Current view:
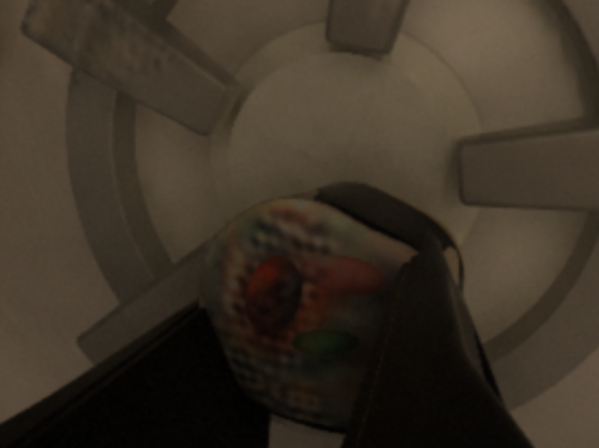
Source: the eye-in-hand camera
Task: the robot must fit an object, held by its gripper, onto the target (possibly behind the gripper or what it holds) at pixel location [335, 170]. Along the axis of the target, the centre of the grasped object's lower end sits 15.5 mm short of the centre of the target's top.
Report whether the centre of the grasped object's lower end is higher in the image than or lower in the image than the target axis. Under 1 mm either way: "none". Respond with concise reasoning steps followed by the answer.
Leading end at (366, 279), target at (335, 170)
Gap along the axis ≈ 15.5 mm
Pushed straight on, it lands at (379, 247)
Its miss has a component of 74.9 px toward the bottom of the picture
Scale that way ≈ 5.2 px/mm
Offset = 74.9 / 5.2 = 14.4 mm
So: Lower
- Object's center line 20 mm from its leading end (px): (338, 339)
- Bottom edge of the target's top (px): (337, 279)
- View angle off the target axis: 17°
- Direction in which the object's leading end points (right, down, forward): [0.16, -0.19, 0.97]
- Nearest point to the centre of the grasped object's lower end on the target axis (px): (314, 191)
